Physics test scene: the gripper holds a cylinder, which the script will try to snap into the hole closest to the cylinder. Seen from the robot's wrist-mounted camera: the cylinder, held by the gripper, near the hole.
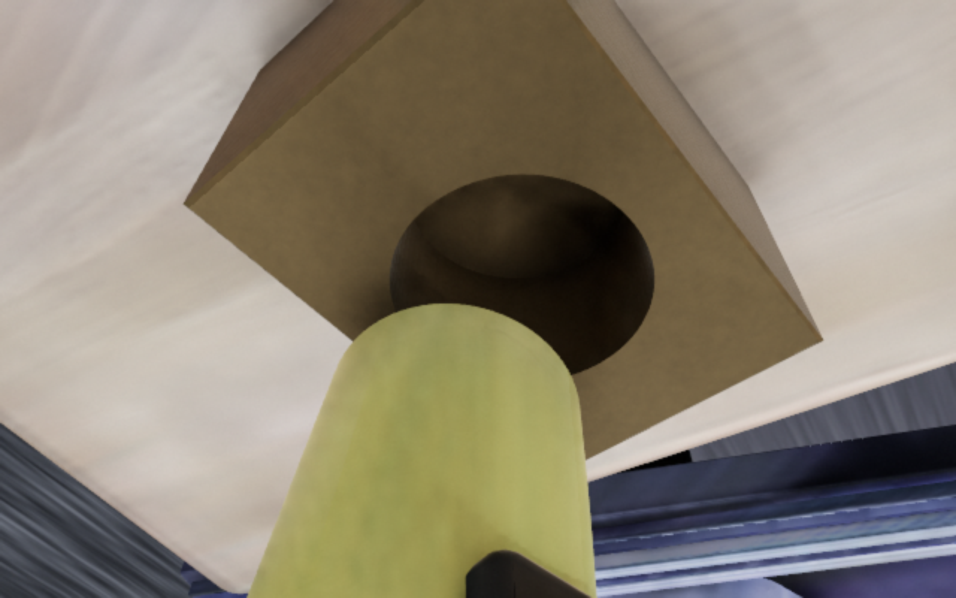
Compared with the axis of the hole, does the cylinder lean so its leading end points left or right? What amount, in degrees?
Right, 1.8 degrees

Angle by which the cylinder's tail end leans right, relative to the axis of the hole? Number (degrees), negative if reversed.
-1.8

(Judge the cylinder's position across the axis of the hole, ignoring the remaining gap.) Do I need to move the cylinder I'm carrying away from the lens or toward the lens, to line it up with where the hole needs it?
I need to move it toward the lens.

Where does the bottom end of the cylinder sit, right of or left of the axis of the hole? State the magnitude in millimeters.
Left, 10 mm

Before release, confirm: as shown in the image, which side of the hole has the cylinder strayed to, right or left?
Left

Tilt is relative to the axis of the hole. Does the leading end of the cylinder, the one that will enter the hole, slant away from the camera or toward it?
away

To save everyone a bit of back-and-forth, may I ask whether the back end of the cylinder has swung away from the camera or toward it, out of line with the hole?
Toward

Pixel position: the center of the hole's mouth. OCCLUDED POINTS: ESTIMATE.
(521, 289)

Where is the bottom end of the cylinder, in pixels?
(455, 411)

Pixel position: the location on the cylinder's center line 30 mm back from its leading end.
(437, 560)

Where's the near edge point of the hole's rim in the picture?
(526, 172)

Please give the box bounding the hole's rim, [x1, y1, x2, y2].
[390, 174, 654, 382]

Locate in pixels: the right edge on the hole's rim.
(654, 290)

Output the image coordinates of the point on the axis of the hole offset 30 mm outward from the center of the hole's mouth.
(528, 432)

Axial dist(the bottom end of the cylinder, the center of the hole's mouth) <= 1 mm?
No

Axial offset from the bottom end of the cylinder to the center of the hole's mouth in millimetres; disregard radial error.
15 mm

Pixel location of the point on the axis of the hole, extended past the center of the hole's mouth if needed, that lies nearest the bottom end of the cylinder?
(524, 353)

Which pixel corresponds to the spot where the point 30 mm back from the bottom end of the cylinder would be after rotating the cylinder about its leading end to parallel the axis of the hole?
(446, 588)

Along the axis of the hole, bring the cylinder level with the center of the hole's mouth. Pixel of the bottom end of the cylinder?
(458, 345)

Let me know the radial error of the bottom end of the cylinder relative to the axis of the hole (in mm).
16 mm
